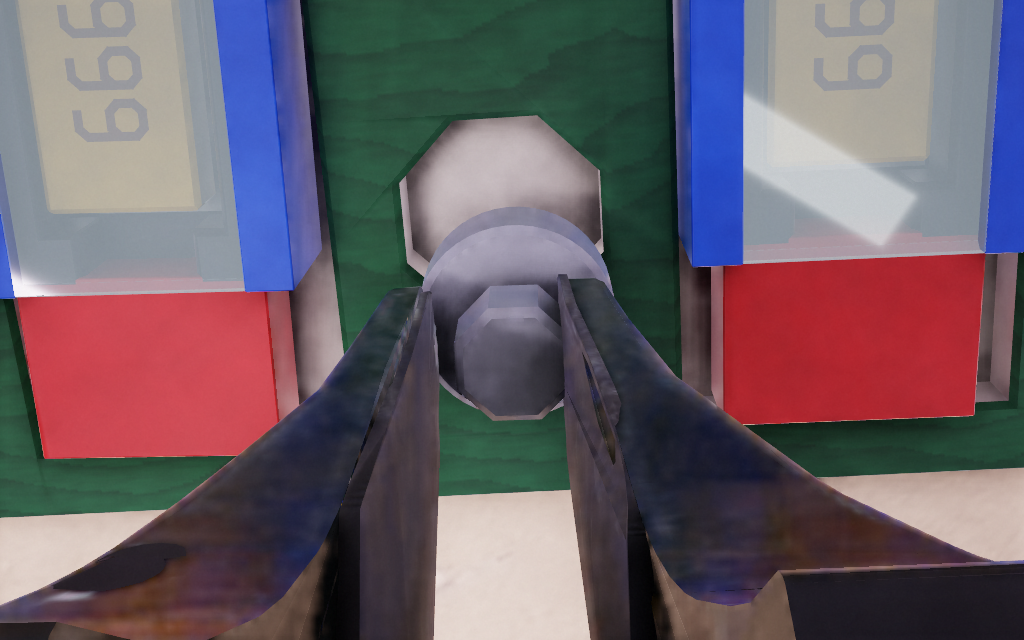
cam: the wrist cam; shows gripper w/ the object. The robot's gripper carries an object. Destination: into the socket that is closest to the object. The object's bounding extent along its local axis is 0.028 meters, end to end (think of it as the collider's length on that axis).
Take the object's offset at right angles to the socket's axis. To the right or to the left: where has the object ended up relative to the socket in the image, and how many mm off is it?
To the right, 2.6 mm
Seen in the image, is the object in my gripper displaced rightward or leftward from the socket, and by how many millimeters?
Rightward, 2.6 mm
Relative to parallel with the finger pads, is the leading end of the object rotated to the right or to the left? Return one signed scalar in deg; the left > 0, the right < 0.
0
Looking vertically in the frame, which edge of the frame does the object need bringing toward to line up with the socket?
The top edge
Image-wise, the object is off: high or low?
Low
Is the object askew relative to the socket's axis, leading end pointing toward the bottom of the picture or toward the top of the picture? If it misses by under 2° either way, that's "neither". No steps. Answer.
neither
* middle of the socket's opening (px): (501, 219)
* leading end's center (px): (517, 297)
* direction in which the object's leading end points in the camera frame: [0.01, -0.31, 0.95]
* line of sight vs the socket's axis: 14°
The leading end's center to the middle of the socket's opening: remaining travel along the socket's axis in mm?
Can't tell exactly when looking along the axis: about 9 to 27 mm. A look from the side would help.
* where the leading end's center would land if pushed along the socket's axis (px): (519, 274)
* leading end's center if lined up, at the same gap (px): (498, 239)
